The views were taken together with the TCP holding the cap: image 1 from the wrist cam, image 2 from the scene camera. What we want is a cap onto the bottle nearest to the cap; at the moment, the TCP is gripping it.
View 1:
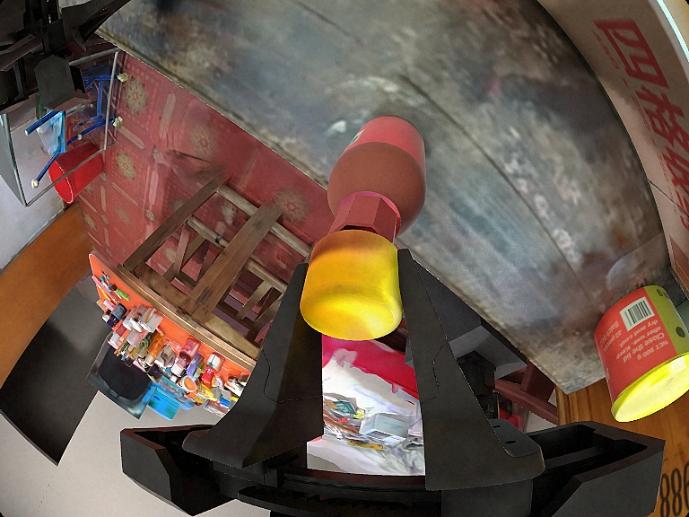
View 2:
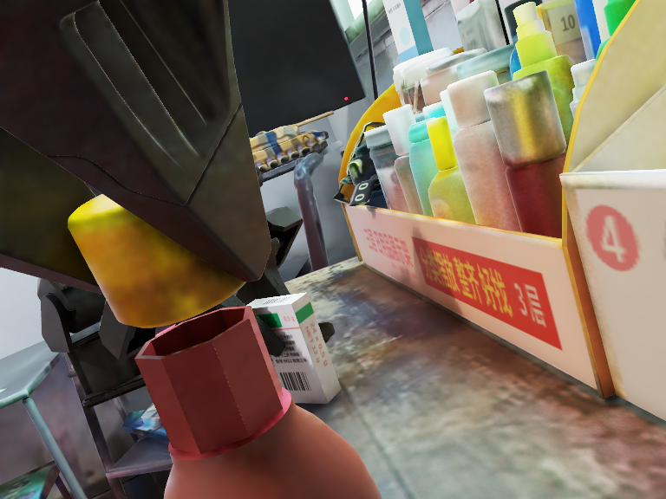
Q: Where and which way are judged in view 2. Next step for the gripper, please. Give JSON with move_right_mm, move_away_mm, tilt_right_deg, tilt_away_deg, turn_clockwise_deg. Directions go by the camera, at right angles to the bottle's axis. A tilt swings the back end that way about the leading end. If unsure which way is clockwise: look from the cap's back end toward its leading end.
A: {"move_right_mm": -2.4, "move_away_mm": -0.8, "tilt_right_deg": 3, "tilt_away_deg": 10, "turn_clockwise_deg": 0}
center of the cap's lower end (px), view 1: [356, 259]
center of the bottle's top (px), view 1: [359, 250]
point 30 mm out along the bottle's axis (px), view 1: [342, 304]
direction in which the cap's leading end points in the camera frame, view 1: [0.10, -0.73, 0.68]
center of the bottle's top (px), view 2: [195, 330]
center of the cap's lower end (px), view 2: [191, 291]
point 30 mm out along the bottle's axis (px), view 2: [146, 209]
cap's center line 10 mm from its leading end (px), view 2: [173, 253]
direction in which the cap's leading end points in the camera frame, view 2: [0.30, 0.88, 0.36]
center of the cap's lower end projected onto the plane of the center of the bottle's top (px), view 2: [205, 325]
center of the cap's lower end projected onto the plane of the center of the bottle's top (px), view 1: [360, 245]
